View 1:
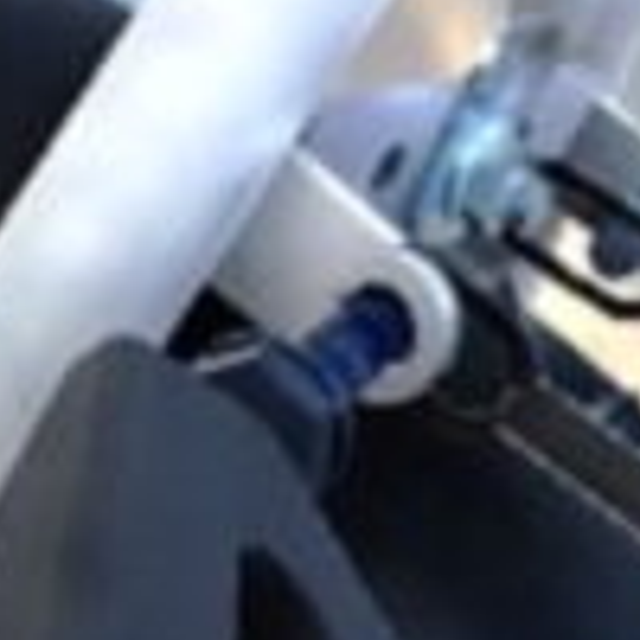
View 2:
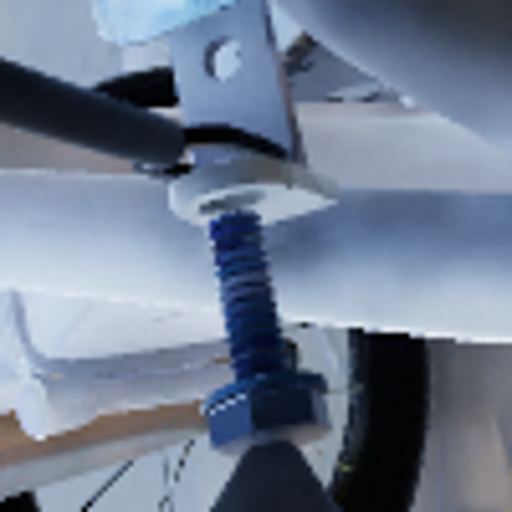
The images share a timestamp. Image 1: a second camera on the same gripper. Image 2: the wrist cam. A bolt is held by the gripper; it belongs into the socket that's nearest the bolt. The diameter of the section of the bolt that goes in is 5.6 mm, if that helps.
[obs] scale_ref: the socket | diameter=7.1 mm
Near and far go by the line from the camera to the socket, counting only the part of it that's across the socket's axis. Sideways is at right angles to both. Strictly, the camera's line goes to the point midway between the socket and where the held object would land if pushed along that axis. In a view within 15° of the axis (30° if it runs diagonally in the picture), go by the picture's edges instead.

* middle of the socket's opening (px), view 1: (373, 327)
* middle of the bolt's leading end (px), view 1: (365, 336)
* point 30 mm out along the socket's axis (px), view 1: (149, 421)
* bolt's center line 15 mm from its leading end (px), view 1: (283, 405)
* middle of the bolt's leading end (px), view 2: (233, 222)
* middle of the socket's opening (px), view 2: (231, 202)
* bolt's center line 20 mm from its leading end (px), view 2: (270, 422)
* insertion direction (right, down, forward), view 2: [-0.21, -0.89, 0.41]
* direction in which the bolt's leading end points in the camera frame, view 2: [-0.19, -0.83, 0.53]
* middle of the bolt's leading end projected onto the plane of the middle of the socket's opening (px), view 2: (229, 201)
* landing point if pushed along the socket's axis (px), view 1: (379, 331)
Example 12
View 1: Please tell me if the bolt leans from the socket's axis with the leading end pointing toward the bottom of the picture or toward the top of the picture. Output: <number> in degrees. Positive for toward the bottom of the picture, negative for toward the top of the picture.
-7.9
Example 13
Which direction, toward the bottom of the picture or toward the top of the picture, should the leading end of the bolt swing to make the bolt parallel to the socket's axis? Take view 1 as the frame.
down
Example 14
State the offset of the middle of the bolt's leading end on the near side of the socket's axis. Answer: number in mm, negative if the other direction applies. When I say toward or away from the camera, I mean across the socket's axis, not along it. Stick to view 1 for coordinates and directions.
0.3
